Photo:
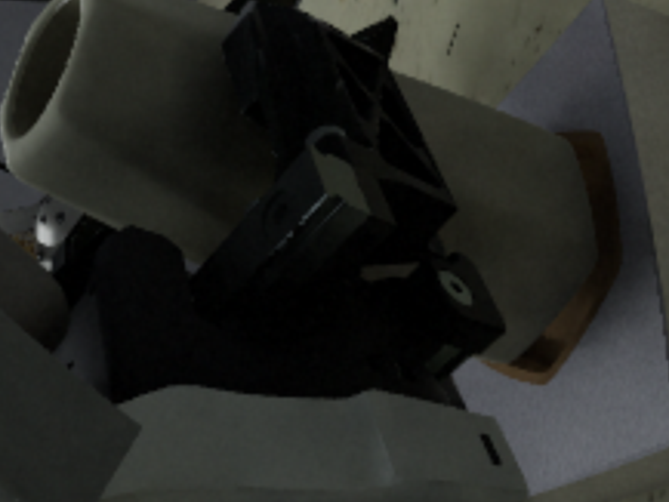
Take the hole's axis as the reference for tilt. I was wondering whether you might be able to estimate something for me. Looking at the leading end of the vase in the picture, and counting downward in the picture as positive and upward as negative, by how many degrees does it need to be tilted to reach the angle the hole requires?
-4°
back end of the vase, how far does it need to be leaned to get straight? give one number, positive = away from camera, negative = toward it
+22°
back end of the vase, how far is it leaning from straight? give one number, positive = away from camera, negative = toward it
-22°
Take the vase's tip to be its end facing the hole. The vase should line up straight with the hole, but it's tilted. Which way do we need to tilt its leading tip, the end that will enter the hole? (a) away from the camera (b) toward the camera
b
